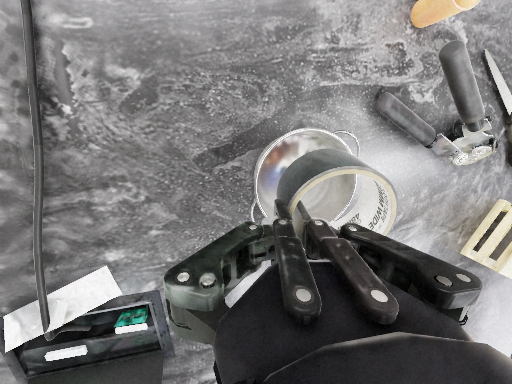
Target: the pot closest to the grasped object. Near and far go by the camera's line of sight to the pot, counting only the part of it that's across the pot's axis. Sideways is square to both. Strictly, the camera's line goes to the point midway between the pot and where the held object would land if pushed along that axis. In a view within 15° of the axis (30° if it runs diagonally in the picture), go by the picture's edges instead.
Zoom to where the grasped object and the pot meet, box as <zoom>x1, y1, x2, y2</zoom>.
<zoom>230, 70, 430, 270</zoom>
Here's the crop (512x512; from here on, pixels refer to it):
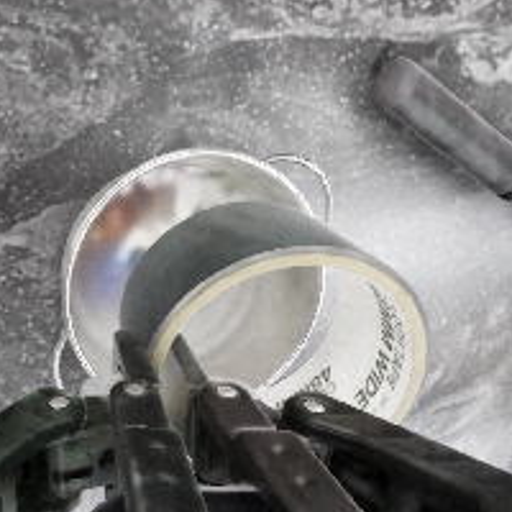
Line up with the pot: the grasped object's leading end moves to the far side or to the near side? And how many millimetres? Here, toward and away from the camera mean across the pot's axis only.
0.8 mm to the far side
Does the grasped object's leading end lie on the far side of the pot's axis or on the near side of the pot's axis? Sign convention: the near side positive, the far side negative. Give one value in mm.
+0.8
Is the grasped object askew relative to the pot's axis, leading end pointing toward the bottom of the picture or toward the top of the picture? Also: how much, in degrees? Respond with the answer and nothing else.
13 degrees up
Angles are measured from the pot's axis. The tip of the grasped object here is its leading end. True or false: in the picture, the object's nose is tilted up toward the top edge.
True
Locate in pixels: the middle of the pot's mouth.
(199, 292)
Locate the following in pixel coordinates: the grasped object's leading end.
(234, 314)
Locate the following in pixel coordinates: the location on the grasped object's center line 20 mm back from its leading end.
(251, 340)
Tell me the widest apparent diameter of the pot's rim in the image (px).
267
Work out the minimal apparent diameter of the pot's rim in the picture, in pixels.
239
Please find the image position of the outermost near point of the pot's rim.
(88, 226)
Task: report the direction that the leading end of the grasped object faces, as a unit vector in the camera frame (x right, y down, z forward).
[-0.02, -0.44, 0.90]
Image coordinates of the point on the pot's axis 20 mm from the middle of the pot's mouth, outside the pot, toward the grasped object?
(218, 303)
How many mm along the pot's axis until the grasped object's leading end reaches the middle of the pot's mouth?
Unclear from this far: roughly 27 to 53 mm. A closer look would help.
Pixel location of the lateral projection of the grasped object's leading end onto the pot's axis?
(236, 314)
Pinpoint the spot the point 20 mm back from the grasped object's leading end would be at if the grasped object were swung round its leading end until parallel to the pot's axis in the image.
(260, 330)
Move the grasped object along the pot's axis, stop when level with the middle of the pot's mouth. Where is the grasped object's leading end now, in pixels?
(197, 292)
